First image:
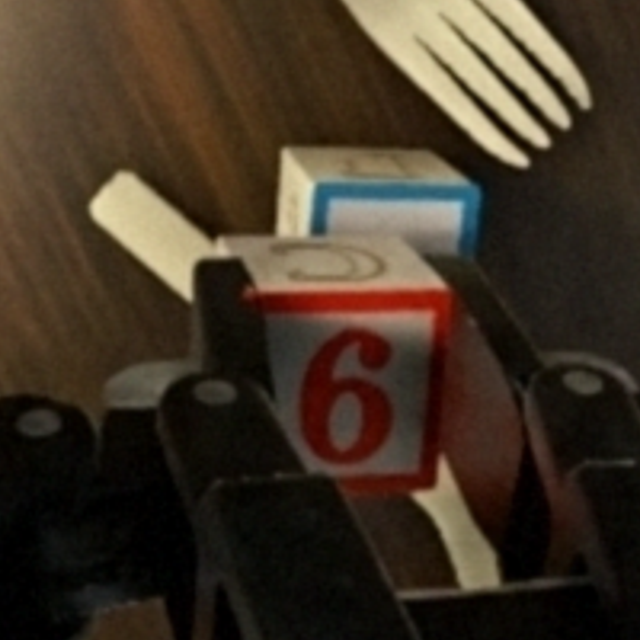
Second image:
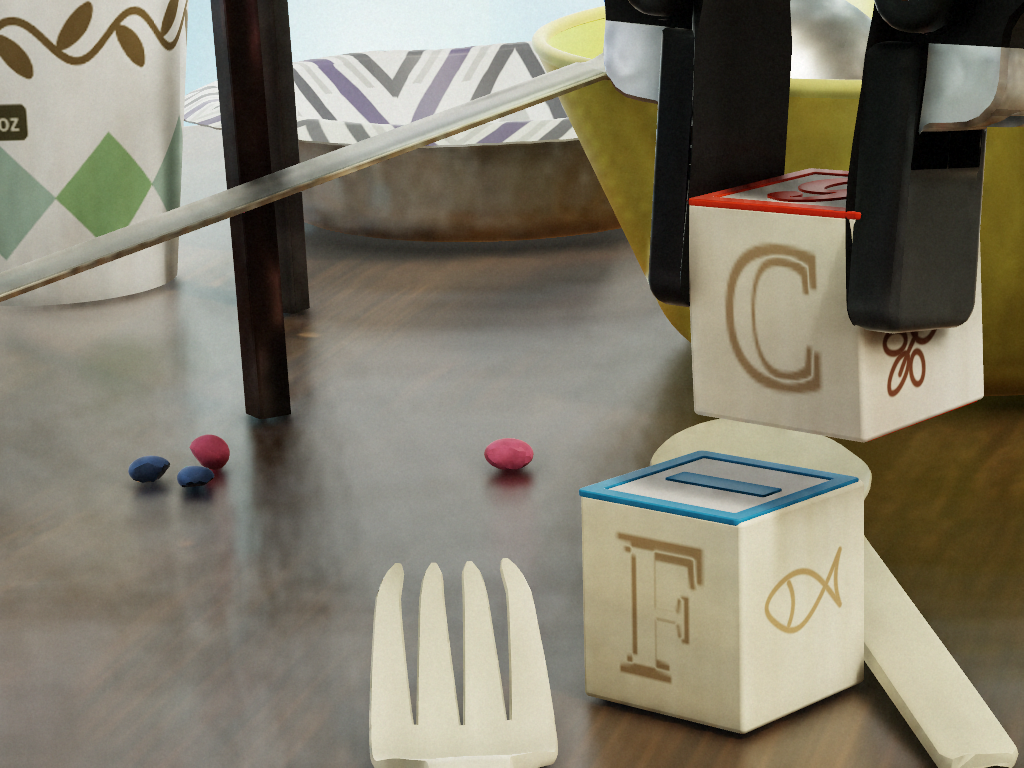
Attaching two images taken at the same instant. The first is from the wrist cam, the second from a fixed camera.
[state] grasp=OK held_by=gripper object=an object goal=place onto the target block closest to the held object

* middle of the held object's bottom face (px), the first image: (305, 326)
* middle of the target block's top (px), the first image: (390, 267)
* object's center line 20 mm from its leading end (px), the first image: (327, 370)
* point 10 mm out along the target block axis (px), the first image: (404, 284)
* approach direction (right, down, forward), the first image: [0.00, -0.22, 0.98]
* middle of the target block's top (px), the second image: (720, 482)
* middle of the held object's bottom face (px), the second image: (839, 407)
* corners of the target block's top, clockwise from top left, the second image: (575, 488), (699, 446), (865, 475), (743, 521)
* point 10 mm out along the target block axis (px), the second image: (719, 413)
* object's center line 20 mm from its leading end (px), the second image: (838, 264)
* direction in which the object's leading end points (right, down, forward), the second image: [0.03, 0.97, 0.23]
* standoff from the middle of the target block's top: 11.6 mm
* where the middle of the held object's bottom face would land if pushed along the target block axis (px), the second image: (840, 489)
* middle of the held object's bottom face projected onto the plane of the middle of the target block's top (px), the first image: (294, 304)

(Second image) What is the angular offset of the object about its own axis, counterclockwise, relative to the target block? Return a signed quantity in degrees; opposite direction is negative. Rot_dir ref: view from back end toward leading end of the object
1

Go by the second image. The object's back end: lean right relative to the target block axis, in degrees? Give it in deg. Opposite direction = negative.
0

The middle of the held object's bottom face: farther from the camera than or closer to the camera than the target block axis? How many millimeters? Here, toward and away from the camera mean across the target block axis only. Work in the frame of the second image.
4.4 mm closer

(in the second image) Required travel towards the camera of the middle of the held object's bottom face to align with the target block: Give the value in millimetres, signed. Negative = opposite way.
-4.4
